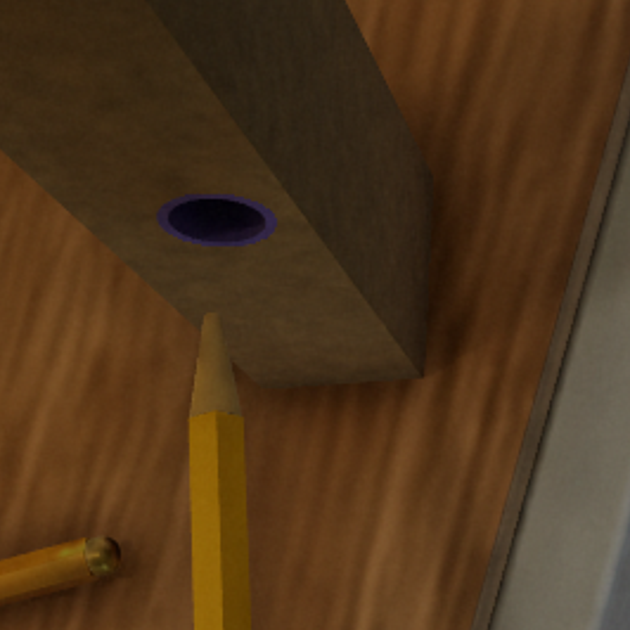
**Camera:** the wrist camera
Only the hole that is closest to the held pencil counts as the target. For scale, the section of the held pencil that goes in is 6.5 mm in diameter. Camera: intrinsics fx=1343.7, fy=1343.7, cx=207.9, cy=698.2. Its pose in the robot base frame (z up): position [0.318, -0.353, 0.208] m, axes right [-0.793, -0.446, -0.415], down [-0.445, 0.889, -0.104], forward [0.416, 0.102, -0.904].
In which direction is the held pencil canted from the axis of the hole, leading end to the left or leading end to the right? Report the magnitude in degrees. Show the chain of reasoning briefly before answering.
Leading end at (212, 316)
30 mm back along its center line: (219, 542)
If it were straight, that would be at (198, 552)
The difference has a component of 20.5 px to the right
At about 8.24 px/mm, that's 20.5 / 8.24 = 2.5 mm
Its back end leans asin(2.5 / 30) = 5° that way, so its leading end points to the left
Answer: Left, 5 deg

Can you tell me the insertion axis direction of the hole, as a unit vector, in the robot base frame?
[0.43, -0.90, 0.00]

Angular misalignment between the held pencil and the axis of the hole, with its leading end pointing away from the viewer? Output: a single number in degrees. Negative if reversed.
9

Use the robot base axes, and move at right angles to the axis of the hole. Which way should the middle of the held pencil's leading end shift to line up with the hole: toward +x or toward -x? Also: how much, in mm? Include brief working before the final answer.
Move to the right ≈ -0.2 mm, along [-0.81, -0.39, -0.43]
Move away from the viewer ≈ -1.7 mm, along [0.39, 0.19, -0.90]
x: -0.2 × -0.81 + -1.7 × 0.39 = -0.5 mm
Answer: -x, 0.5 mm

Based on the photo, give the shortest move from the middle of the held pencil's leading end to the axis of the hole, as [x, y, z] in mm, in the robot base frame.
[-0.5, -0.3, 1.6]
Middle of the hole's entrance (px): (216, 221)
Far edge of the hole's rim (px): (215, 242)
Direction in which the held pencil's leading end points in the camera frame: [-0.03, -0.97, 0.24]
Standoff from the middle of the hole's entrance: 11.5 mm
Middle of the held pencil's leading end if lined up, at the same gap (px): (211, 310)
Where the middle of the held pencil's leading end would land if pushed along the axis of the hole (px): (217, 227)
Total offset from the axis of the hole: 1.7 mm
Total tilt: 10 deg
